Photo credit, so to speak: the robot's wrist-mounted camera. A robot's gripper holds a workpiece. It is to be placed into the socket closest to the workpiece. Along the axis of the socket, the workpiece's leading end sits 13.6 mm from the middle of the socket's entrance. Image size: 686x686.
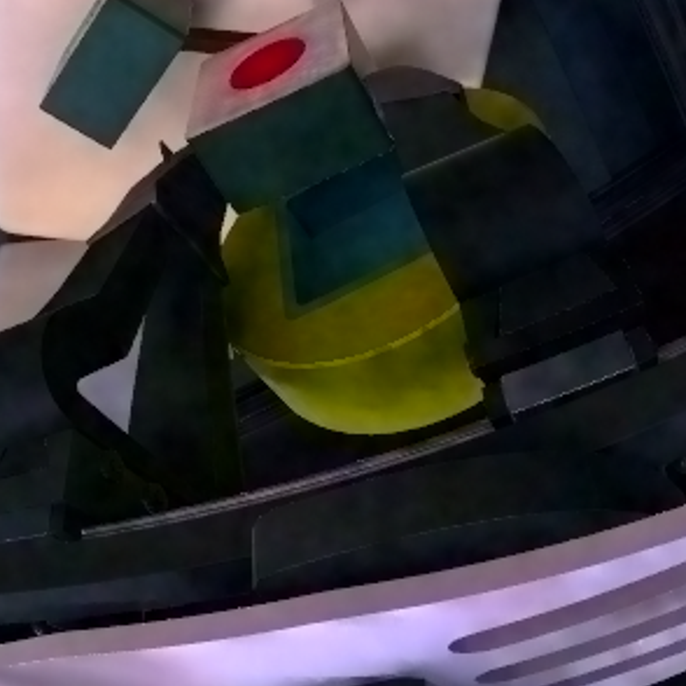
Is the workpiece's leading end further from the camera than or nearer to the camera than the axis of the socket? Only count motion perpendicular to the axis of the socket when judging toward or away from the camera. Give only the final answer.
further
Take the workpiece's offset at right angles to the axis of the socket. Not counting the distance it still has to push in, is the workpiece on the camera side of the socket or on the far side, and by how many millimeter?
On the far side, 16.0 mm.
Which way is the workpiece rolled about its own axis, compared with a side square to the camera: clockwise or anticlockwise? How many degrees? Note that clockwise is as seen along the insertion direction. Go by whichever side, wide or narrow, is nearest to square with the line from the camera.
clockwise, 14°
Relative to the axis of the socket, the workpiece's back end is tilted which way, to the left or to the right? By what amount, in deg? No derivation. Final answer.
right, 3°
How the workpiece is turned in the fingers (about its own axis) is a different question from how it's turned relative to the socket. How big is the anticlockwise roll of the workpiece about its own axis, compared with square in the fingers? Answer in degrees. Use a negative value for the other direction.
0
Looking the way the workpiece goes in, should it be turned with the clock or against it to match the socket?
Against it
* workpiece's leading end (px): [311, 139]
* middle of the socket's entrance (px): [368, 209]
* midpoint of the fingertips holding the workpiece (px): [290, 111]
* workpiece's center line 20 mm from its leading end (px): [269, 68]
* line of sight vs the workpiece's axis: 62°
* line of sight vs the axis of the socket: 56°
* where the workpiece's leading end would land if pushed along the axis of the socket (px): [340, 182]
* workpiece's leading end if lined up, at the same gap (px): [338, 164]
